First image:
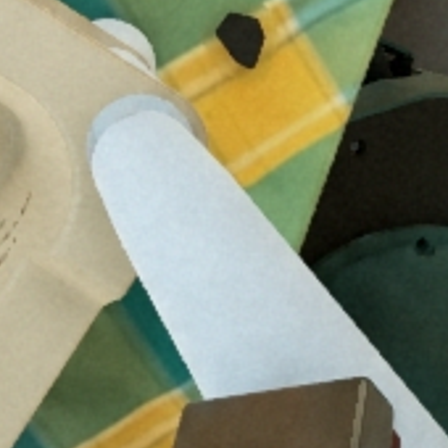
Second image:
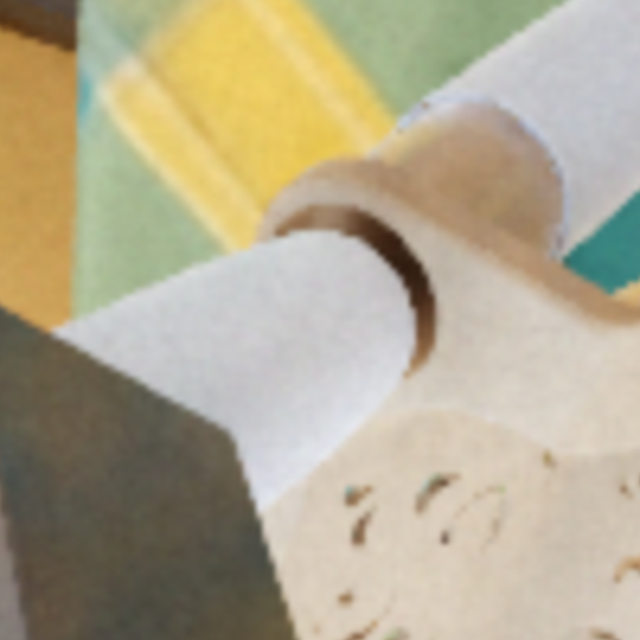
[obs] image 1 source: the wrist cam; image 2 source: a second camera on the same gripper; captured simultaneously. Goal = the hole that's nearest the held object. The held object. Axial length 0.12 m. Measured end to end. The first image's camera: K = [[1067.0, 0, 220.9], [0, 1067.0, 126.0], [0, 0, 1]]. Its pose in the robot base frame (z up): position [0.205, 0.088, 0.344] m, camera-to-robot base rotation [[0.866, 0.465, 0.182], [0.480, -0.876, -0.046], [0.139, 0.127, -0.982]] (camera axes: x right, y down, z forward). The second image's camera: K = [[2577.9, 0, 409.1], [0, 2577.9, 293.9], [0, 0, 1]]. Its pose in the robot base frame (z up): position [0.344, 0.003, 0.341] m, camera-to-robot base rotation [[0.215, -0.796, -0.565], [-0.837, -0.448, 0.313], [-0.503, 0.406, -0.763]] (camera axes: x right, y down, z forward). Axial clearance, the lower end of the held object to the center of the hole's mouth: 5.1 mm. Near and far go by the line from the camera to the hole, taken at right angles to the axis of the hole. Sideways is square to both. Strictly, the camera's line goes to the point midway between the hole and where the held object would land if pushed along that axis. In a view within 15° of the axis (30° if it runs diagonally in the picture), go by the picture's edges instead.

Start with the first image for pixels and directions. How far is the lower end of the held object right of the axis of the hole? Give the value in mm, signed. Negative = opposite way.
-0.2
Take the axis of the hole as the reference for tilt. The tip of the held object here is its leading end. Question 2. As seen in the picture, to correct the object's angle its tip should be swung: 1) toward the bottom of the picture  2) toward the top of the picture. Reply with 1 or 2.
1
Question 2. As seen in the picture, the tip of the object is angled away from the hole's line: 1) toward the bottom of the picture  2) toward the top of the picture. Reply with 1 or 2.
2
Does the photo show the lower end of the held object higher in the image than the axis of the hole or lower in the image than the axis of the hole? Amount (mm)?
lower, 0.6 mm
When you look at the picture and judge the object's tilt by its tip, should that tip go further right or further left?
The tip should go further right.
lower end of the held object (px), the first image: (141, 157)
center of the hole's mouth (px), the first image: (140, 148)
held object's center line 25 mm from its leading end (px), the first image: (198, 242)
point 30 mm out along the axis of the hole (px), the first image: (156, 185)
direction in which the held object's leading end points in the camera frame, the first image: [-0.35, -0.40, 0.85]
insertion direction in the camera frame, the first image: [-0.14, -0.13, 0.98]
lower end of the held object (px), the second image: (323, 324)
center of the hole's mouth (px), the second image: (350, 296)
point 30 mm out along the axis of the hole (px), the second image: (131, 466)
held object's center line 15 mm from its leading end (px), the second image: (260, 363)
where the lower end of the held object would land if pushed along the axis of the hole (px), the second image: (356, 298)
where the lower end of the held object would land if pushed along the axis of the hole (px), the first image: (139, 152)
